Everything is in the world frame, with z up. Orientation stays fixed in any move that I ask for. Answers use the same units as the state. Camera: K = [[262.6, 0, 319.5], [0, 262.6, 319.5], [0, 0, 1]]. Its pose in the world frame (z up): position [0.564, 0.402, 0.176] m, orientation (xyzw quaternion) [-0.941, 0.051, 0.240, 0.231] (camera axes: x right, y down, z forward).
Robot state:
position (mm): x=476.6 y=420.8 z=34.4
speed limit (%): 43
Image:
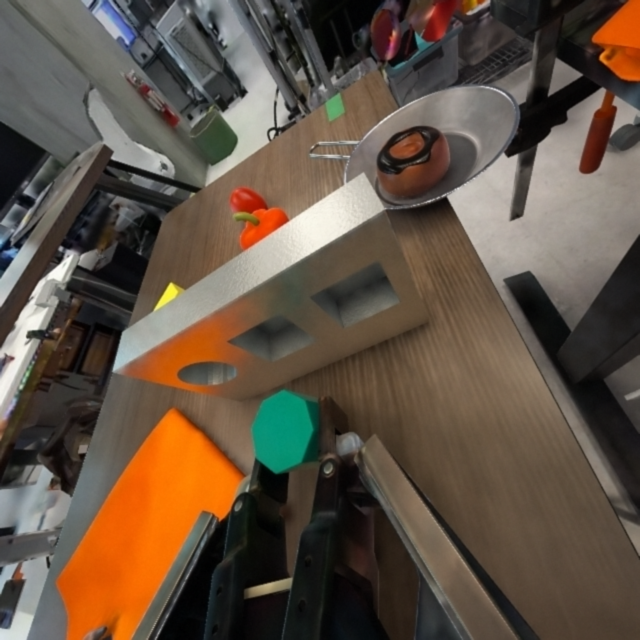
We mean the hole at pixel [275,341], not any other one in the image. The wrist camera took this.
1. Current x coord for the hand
476.6
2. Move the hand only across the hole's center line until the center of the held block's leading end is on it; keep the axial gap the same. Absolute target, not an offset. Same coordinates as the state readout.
x=481.4 y=422.0 z=54.5
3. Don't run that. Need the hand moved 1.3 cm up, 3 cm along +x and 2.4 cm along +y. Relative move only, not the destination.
x=30.0 y=24.0 z=13.0
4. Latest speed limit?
43%
